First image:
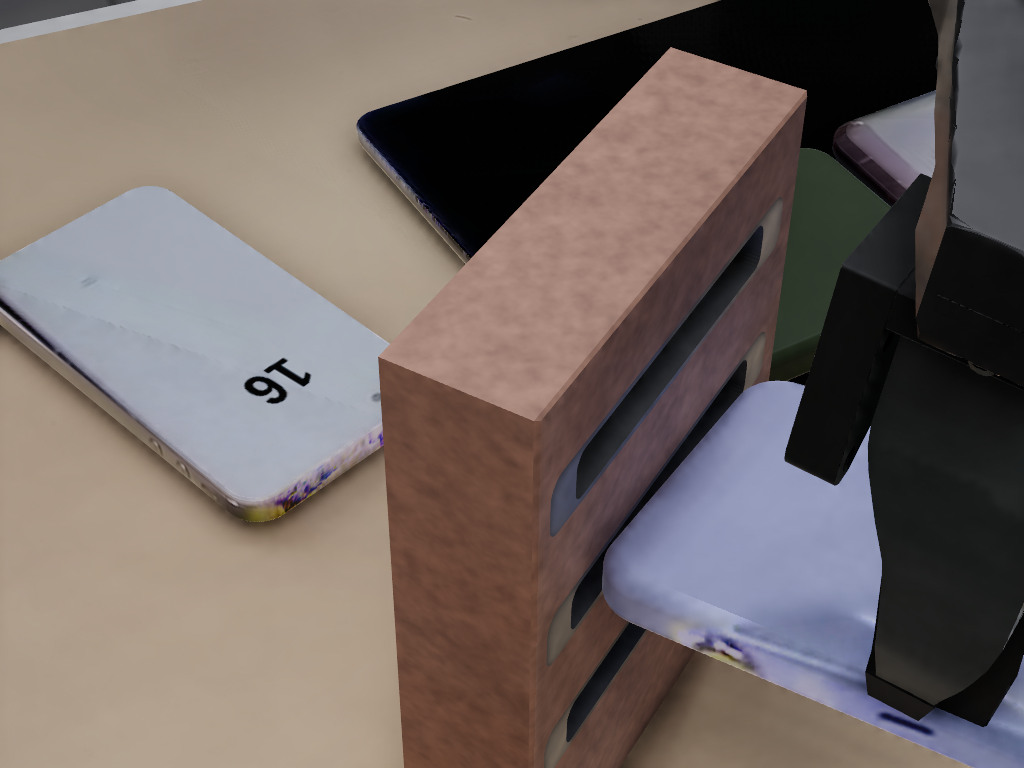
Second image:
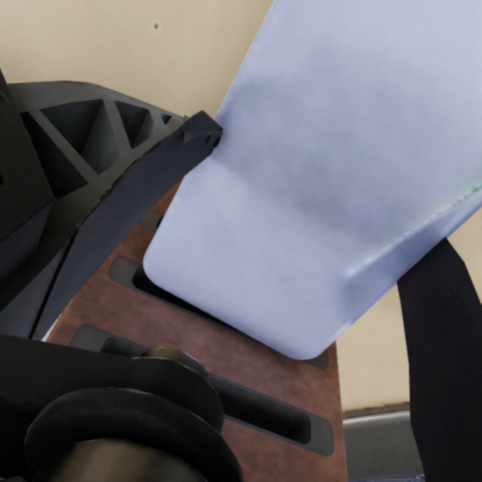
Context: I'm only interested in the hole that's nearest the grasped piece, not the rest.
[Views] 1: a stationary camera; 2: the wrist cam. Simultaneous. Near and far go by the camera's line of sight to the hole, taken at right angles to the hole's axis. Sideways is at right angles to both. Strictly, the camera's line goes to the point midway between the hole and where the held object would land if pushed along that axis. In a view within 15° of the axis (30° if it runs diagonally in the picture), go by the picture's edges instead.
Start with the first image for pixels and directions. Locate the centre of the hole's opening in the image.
(664, 486)

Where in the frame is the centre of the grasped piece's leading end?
(676, 478)

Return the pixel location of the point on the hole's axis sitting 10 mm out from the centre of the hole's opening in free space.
(715, 507)

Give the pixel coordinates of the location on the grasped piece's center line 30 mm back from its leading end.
(834, 539)

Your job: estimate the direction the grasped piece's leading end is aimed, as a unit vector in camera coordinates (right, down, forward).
[-0.85, -0.32, 0.41]

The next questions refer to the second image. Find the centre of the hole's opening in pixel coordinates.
(225, 313)

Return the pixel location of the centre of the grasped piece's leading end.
(224, 315)

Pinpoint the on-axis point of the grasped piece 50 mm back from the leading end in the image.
(304, 212)

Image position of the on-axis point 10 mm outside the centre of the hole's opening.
(237, 295)

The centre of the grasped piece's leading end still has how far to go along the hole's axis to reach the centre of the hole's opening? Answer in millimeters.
1.8 mm

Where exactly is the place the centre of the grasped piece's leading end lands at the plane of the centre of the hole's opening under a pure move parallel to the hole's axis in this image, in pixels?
(222, 318)

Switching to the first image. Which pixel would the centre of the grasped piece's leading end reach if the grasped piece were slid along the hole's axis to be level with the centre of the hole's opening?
(666, 474)

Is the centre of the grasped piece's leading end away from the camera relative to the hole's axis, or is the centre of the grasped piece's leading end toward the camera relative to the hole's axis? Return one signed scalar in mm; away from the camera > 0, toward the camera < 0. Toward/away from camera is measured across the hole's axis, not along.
-1.5

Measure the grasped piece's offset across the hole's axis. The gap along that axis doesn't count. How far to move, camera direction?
1.5 mm away from the camera.

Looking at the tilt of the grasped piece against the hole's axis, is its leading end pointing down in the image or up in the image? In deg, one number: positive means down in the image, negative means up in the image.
1

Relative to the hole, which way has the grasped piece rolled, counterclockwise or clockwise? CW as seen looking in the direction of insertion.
clockwise

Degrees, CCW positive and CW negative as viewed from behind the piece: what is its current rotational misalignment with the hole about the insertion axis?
-6°

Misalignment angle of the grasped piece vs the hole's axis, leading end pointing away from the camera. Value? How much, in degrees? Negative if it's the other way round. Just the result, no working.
3

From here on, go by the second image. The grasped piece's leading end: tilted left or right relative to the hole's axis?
left

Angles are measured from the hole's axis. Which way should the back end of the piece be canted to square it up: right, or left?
It should be canted left.
